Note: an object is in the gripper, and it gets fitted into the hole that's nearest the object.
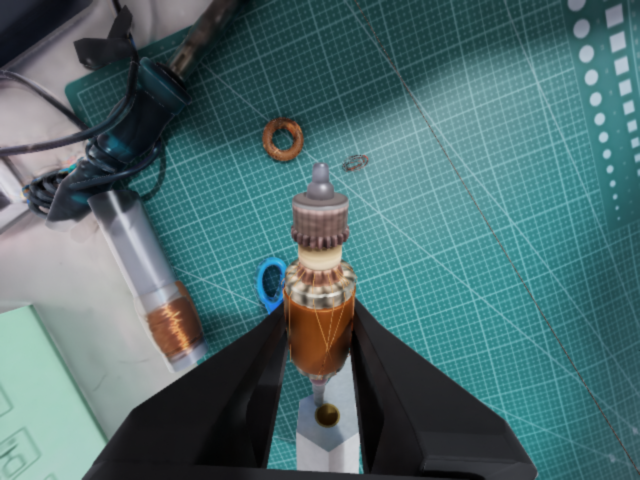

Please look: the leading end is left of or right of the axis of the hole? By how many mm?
5.7 mm left
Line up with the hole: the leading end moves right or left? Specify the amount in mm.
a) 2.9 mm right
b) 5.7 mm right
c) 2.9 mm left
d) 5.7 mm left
b
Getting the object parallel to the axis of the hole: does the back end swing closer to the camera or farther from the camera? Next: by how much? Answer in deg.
21 degrees farther
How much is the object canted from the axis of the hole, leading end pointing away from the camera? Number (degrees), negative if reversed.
+21
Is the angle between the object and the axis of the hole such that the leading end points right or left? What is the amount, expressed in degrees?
1 degree left
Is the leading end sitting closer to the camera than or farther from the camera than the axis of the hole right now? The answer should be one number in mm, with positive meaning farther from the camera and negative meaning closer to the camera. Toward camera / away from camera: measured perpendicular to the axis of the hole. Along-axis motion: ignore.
+2.5
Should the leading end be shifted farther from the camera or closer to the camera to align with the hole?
closer
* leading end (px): (318, 402)
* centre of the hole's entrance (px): (327, 414)
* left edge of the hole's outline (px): (316, 414)
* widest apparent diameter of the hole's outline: 22 px
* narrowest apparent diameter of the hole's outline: 20 px
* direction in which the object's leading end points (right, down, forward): [-0.01, 0.88, 0.47]
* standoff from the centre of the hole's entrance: 6.6 mm
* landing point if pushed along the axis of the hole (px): (318, 411)
